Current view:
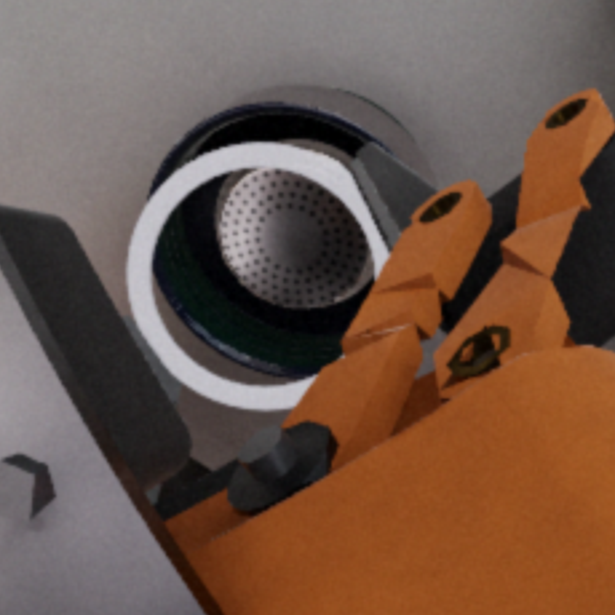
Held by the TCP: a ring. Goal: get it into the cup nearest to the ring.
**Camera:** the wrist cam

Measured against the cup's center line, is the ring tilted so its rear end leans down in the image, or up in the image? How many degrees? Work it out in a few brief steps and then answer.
Leading end at (261, 279)
10 mm back along its center line: (255, 288)
If it were straight, that would be at (247, 299)
The difference has a component of 11.8 px up in the image
At about 4.34 px/mm, that's 11.8 / 4.34 = 2.7 mm
Its rear end leans asin(2.7 / 10) = 16° that way, so its leading end points down in the image
Answer: Up, 16°
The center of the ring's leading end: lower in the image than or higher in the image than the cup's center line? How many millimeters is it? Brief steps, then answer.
Leading end at (261, 279), cup at (284, 250)
Gap along the axis ≈ 9.9 mm
Pushed straight in, it lands at (274, 260)
Its miss has a component of 11.1 px down in the image
Scale that way ≈ 4.03 px/mm
Offset = 11.1 / 4.03 = 2.8 mm
Answer: Lower, 2.8 mm
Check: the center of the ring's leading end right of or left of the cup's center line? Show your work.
Leading end at (261, 279), cup at (284, 250)
Gap along the axis ≈ 9.9 mm
Pushed straight in, it lands at (274, 260)
Its miss has a component of 9.8 px left
Scale that way ≈ 4.35 px/mm
Offset = 9.8 / 4.35 = 2.3 mm
Answer: Left
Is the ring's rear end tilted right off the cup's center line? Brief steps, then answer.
Leading end at (261, 279)
10 mm back along its center line: (255, 288)
If it were straight, that would be at (247, 299)
The difference has a component of 7.6 px right
At about 4.78 px/mm, that's 7.6 / 4.78 = 1.6 mm
Its rear end leans asin(1.6 / 10) = 9° that way, so its leading end points left
Answer: Yes
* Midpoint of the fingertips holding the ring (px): (261, 269)
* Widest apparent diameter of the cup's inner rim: 287 px
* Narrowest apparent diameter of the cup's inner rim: 253 px
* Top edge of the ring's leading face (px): (266, 142)
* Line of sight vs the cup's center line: 28°
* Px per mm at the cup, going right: 4.4
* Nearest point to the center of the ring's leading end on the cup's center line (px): (271, 269)
